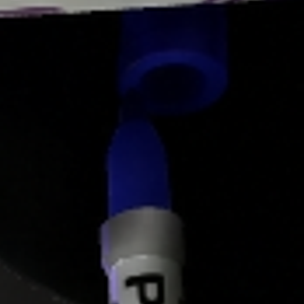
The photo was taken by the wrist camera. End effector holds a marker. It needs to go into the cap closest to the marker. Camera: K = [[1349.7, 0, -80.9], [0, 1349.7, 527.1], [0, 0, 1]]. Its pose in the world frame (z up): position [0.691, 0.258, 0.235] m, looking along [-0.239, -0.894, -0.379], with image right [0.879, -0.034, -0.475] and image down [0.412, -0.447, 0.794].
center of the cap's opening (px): (172, 85)
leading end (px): (131, 90)
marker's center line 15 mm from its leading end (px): (137, 180)
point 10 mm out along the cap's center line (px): (171, 144)
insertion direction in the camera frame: [0.06, -0.95, 0.29]
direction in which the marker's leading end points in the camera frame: [-0.01, -0.95, 0.31]
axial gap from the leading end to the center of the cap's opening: 1.7 mm
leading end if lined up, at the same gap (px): (172, 95)
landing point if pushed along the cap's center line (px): (131, 80)
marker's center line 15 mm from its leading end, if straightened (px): (130, 180)

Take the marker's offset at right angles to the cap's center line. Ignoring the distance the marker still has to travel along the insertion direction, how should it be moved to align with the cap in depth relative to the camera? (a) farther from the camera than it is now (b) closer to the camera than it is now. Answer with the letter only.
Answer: a

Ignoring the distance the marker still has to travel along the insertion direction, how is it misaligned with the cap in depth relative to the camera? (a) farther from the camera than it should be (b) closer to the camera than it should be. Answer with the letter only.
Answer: b

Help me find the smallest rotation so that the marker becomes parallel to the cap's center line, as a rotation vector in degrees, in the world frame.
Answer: [0, -4, -1]

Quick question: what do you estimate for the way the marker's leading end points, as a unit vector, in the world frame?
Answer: [-0.47, 0.15, -0.87]

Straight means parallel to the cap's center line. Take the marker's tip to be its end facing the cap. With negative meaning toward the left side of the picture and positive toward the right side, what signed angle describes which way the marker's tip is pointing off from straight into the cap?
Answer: -4°

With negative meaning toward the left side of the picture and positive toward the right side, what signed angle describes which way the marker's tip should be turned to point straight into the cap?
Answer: +4°

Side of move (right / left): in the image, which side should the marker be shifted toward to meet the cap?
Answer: Right

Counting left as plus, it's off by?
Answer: 5.9 mm
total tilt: 4°
